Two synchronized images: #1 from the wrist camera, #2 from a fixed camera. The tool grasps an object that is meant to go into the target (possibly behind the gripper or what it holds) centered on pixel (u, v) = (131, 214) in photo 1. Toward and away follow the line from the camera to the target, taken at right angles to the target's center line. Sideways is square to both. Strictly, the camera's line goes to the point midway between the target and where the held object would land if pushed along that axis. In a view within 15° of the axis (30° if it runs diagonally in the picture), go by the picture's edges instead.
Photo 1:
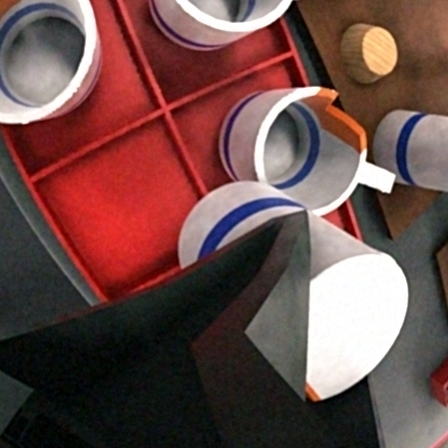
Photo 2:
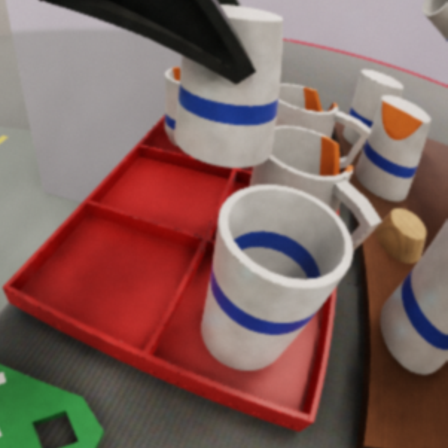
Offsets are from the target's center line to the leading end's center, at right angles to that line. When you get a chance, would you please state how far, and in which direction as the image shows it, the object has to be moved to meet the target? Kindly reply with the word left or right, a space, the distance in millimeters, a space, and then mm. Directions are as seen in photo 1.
left 37.1 mm

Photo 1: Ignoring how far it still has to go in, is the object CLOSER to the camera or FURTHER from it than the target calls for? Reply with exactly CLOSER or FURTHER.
FURTHER
